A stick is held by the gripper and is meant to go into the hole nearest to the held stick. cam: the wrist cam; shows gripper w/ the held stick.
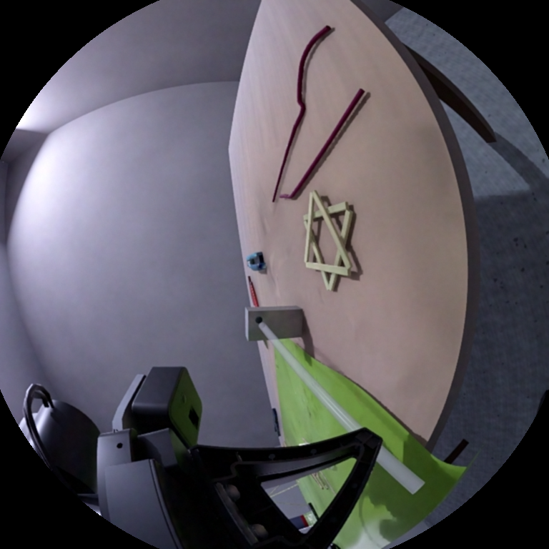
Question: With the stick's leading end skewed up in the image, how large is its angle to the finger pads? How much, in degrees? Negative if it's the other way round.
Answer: 0
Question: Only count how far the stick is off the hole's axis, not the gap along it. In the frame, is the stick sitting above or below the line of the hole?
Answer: Below
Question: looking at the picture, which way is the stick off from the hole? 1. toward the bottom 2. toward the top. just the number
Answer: 1
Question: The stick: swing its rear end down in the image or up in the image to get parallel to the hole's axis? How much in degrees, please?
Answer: up, 9°
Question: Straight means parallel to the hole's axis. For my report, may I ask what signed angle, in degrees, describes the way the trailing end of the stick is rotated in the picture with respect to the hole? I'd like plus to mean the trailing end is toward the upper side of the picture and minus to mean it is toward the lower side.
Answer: -9°
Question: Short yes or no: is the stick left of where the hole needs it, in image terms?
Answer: No
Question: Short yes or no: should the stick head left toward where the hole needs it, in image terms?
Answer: Yes
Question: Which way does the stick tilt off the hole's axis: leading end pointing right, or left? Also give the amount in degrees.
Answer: left, 7°
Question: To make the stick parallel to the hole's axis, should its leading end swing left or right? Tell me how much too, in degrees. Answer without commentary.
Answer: right, 7°
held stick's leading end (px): (262, 325)
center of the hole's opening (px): (258, 320)
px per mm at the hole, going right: 0.9
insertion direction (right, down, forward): [-0.26, -0.04, 0.96]
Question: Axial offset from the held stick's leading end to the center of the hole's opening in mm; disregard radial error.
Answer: Can't tell exactly at this size: probably 0 to 7 mm. A closer look would settle it.
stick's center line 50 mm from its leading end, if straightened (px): (274, 341)
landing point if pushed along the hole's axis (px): (261, 324)
